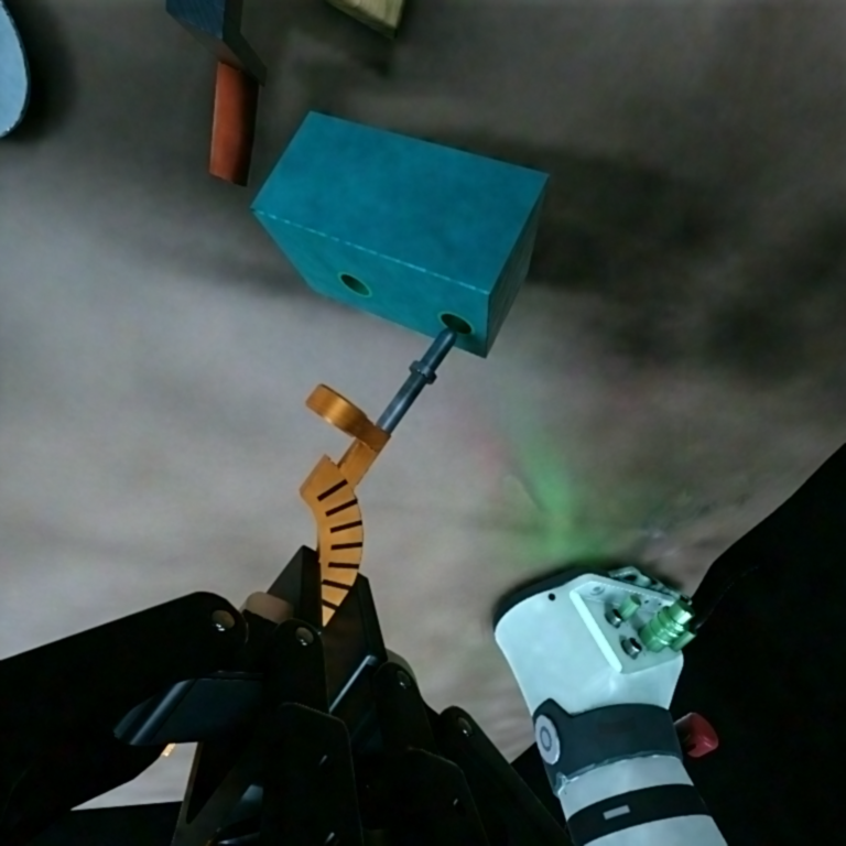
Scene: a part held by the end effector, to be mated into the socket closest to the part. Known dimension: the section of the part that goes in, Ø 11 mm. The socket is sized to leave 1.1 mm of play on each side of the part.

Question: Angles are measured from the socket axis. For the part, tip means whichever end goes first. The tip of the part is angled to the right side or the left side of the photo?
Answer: It is angled to the right side.

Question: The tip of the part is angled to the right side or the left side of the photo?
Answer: It is angled to the right side.
